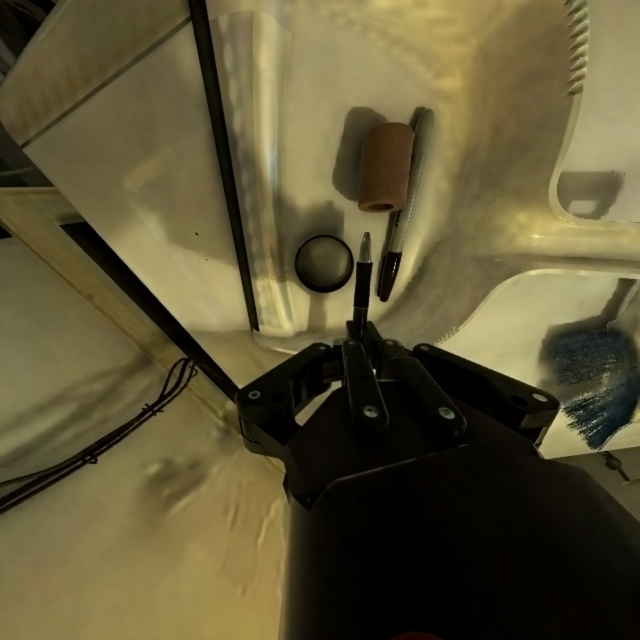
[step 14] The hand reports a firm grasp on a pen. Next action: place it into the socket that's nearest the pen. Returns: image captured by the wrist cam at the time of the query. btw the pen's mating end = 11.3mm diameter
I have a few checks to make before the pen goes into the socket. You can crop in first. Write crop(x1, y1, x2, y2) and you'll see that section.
crop(300, 160, 430, 290)
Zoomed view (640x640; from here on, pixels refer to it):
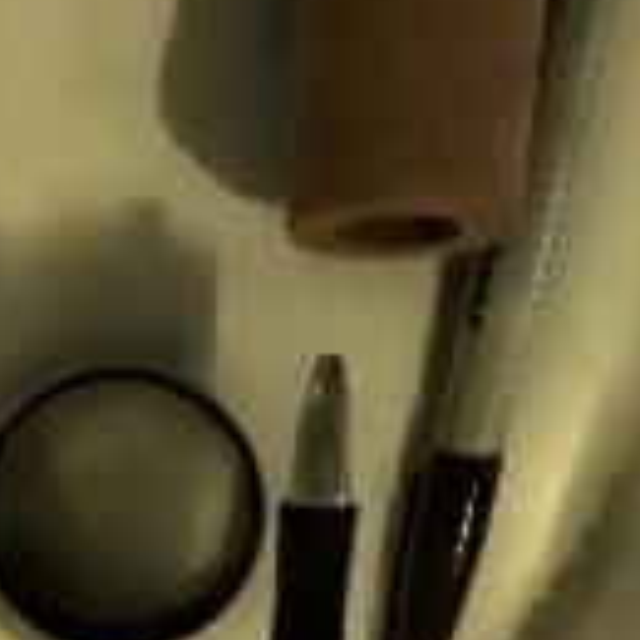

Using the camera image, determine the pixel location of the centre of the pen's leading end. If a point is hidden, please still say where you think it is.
(330, 354)

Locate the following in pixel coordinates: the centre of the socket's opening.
(398, 233)

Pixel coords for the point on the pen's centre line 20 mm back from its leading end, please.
(318, 508)

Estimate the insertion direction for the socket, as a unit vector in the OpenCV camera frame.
[0.03, -0.97, -0.25]

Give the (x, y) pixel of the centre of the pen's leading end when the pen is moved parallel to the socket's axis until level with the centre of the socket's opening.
(341, 213)

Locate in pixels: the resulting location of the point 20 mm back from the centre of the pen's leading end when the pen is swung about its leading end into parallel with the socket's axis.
(317, 509)

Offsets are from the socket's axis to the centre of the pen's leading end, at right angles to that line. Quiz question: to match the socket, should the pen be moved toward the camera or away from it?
Away from it

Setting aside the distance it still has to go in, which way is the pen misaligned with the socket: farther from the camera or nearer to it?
Nearer

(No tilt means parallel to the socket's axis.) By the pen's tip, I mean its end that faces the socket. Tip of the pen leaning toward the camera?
Yes
